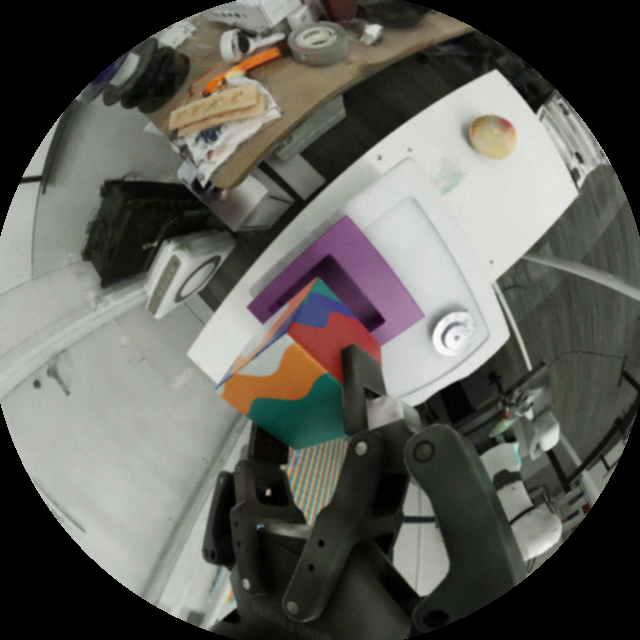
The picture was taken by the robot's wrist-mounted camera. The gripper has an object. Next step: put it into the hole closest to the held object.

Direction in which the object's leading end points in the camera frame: [0.17, -0.49, 0.86]
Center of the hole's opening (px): (325, 314)
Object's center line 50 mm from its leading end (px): (295, 398)
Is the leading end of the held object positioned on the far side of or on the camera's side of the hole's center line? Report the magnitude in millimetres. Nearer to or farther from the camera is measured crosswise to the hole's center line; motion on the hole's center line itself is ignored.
Far side, 4 mm
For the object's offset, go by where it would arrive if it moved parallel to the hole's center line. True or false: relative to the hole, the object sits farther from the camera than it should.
True
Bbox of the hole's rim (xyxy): [267, 252, 386, 364]
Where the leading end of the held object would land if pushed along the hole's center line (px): (322, 319)
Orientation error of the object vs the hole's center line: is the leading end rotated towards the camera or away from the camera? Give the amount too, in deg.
Towards, 5°
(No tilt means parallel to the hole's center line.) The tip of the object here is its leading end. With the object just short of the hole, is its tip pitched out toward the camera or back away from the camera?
Out toward the camera
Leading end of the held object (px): (316, 337)
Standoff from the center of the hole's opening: 27 mm
